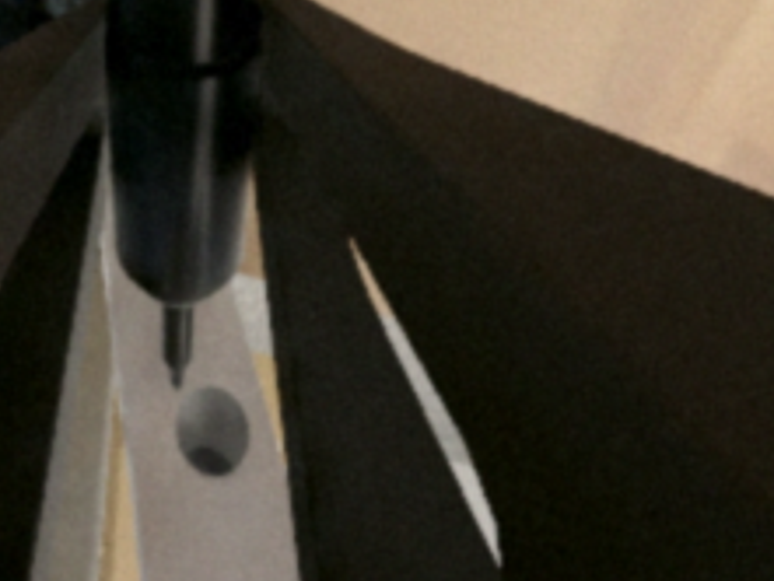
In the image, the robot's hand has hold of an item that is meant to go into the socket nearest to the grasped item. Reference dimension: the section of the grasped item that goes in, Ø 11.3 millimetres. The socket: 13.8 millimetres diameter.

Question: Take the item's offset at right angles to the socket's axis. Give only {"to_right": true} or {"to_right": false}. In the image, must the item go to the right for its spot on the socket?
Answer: {"to_right": true}

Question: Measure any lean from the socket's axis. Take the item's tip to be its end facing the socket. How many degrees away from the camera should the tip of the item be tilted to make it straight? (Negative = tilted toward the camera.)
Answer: 7°

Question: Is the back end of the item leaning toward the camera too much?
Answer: No
